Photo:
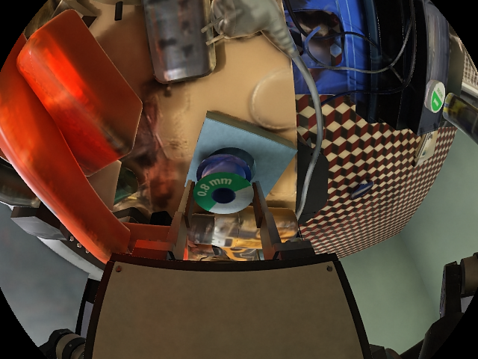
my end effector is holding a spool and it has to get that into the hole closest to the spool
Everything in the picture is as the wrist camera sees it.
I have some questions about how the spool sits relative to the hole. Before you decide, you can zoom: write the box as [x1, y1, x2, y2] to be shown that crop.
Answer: [180, 110, 290, 220]
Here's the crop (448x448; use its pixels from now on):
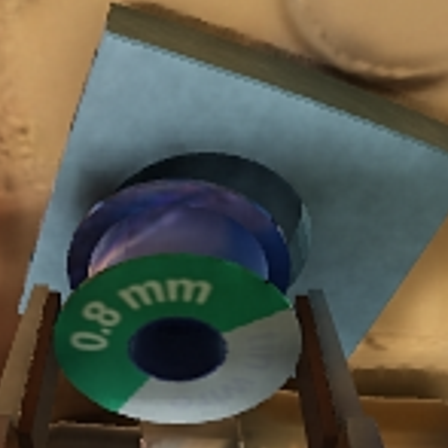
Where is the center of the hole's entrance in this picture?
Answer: (203, 246)
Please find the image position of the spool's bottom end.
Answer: (178, 269)
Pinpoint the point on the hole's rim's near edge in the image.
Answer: (200, 152)
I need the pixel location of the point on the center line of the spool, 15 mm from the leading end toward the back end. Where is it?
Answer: (177, 312)
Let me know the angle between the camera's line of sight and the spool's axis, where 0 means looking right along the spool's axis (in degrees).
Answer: 42
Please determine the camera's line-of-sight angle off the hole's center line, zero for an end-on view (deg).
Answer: 38
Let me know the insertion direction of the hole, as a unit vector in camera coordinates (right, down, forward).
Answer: [-0.08, -0.65, 0.76]
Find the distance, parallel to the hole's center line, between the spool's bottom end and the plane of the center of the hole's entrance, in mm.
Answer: 13.4 mm
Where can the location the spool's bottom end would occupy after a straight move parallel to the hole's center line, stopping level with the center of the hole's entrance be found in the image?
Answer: (177, 237)
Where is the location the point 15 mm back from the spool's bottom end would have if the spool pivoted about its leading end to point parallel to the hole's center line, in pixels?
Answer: (179, 310)
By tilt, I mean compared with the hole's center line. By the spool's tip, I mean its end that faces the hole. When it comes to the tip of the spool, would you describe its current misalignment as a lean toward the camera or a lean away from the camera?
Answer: Toward
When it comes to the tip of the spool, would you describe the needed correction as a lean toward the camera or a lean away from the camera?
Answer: Away
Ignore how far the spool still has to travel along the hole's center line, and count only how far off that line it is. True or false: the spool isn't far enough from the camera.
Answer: True
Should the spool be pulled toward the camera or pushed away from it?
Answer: pushed
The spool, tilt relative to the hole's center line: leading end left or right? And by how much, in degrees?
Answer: 2 degrees right
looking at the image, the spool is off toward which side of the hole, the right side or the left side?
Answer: the left side
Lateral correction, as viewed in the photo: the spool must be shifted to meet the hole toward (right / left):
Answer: Right
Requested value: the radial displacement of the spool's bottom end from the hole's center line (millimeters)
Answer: 7.6
